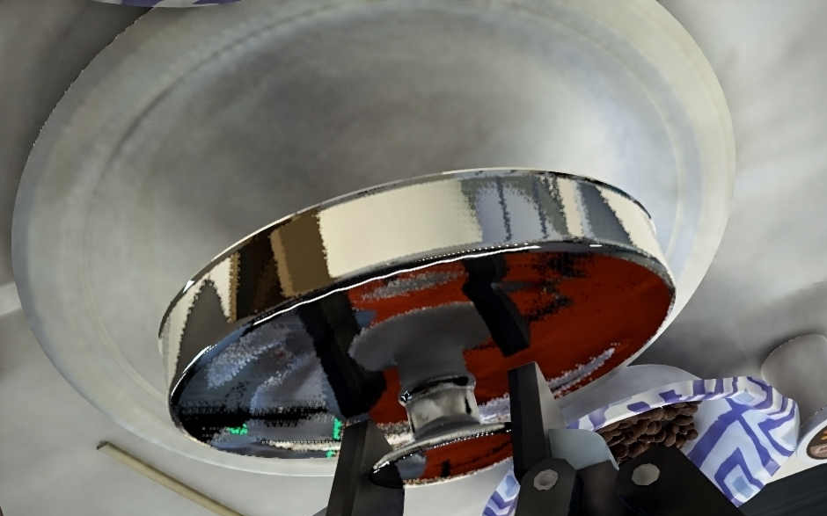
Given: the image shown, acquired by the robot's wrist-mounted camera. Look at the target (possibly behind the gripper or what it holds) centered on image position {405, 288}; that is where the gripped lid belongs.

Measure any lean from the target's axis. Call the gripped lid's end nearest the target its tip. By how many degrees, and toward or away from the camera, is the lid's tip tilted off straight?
18.3 degrees, toward the camera.
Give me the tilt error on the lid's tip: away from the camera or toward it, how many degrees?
Toward the camera, 18.3°
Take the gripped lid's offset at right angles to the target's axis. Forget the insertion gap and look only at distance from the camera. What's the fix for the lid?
Move it away from the camera.
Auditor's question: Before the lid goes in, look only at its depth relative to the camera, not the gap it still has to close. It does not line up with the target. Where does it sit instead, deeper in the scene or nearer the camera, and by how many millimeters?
Nearer the camera, 27.7 mm
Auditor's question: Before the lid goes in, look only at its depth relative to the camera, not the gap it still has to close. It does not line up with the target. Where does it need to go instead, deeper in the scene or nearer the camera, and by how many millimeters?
Deeper in the scene, 27.7 mm
